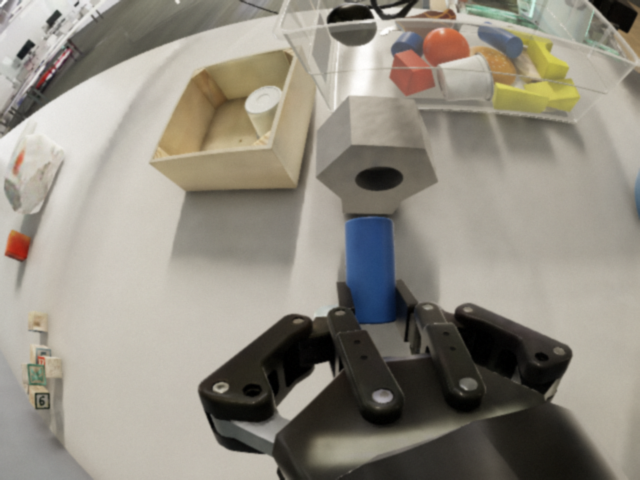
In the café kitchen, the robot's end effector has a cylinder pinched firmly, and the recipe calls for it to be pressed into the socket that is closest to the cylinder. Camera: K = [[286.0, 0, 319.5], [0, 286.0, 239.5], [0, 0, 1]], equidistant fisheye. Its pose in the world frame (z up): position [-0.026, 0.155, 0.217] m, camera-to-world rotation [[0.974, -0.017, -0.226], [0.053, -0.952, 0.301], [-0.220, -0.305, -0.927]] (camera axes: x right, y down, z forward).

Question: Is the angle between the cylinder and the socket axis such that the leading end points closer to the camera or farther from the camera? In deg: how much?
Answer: closer, 9°

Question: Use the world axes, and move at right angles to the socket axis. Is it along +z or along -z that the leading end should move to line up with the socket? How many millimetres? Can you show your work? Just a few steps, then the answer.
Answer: Move right ≈ 7.9 mm, along [1.00, 0.03, -0.02]
Move farther from the camera ≈ 1.9 mm, along [-0.02, 0.00, -1.00]
z: 7.9 × -0.02 + 1.9 × -1.0 = -2.1 mm
Final answer: -z, 2.1 mm

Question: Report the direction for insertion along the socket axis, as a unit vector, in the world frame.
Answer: [-0.03, 1.00, 0.00]

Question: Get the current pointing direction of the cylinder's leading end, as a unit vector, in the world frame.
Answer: [-0.03, 0.99, 0.15]

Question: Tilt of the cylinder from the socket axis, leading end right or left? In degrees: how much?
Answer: 0°

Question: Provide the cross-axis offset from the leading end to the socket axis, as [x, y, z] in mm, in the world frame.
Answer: [7.8, 0.3, -2.1]
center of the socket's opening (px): x=379, y=179
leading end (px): x=368, y=222
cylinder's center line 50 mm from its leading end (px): x=371, y=308
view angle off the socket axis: 60°
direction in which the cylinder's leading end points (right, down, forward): [-0.01, -0.99, 0.16]
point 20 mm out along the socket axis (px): x=381, y=208
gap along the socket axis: 29.3 mm
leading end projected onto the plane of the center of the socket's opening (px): x=366, y=178
